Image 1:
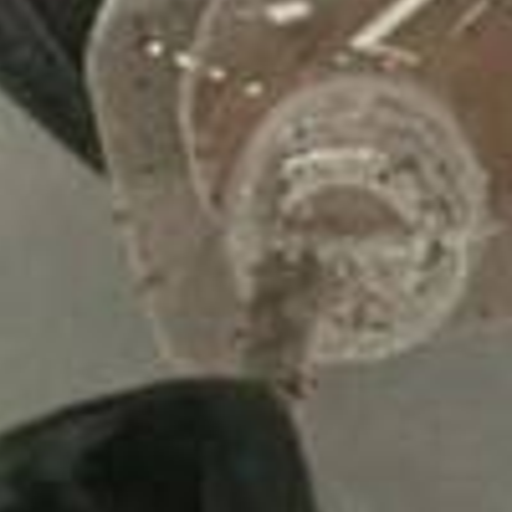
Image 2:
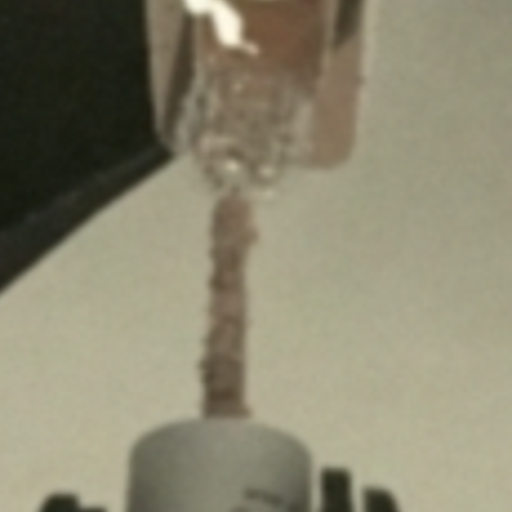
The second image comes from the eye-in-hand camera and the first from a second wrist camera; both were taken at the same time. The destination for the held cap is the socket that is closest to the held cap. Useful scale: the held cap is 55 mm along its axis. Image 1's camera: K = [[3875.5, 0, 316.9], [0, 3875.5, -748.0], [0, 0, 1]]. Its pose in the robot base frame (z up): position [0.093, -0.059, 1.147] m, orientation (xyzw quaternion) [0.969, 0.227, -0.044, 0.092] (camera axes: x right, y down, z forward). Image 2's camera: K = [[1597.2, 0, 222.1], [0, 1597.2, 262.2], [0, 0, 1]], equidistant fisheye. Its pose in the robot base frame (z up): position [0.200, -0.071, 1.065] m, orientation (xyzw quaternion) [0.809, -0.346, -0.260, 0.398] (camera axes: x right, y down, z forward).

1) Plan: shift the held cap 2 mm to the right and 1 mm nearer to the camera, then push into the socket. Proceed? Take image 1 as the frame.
Not yet. Tilt the held cap's rear end 3 degrees to the left and 5 degrees nearer to the camera, pivoting on its leading end. Then make that move, and guide it straight in.
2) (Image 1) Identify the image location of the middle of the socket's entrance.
(344, 253)
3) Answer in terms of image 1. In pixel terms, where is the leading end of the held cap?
(300, 274)
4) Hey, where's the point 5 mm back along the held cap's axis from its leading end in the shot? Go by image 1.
(287, 332)
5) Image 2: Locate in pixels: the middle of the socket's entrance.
(235, 175)
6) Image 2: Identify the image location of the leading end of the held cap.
(234, 200)
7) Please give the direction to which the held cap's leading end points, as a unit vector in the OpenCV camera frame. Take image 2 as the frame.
[0.04, -0.84, 0.55]
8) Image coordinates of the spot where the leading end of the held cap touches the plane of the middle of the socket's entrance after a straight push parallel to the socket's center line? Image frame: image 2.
(236, 188)
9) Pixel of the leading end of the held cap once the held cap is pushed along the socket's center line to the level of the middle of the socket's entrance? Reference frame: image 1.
(304, 262)
